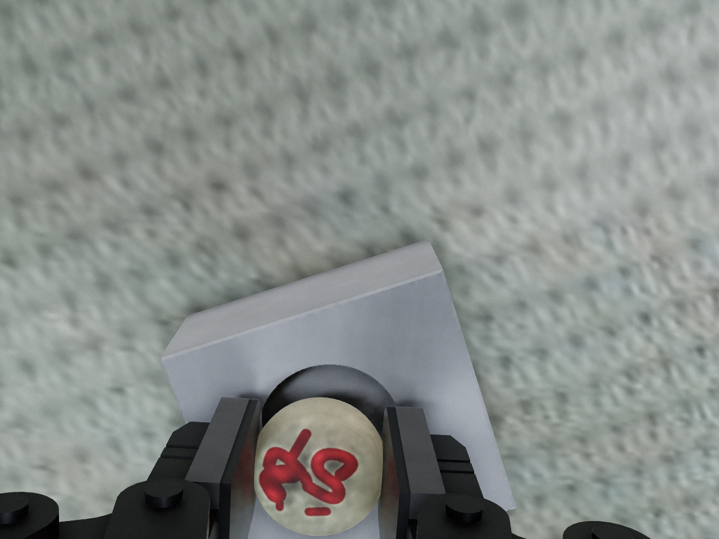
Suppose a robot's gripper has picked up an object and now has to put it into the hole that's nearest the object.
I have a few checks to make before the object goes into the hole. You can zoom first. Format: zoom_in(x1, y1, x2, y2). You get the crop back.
zoom_in(190, 249, 480, 539)
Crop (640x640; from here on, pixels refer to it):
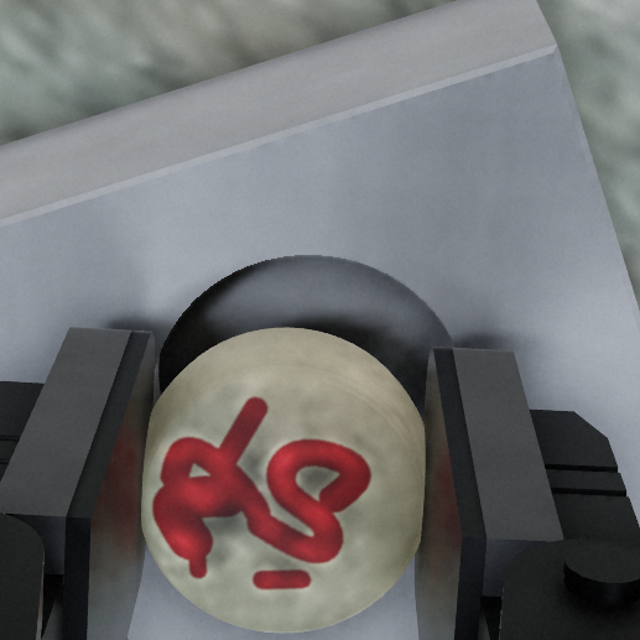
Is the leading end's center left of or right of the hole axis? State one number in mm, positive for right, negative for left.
-2
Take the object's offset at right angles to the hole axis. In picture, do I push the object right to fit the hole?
Yes
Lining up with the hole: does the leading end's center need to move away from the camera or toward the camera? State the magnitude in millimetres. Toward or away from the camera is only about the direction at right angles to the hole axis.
Toward, 4 mm
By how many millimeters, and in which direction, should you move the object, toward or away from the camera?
4 mm toward the camera
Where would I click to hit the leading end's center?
[286, 450]
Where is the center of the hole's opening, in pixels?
[309, 404]
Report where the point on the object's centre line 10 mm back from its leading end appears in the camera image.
[283, 503]
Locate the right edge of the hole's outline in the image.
[466, 413]
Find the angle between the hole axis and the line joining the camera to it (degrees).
24°
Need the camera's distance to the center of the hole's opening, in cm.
16.4 cm
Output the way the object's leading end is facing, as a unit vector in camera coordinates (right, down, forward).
[-0.02, -0.22, 0.98]
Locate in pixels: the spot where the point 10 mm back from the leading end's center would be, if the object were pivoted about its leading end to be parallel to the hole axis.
[282, 504]
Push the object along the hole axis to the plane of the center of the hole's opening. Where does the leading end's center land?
[286, 449]
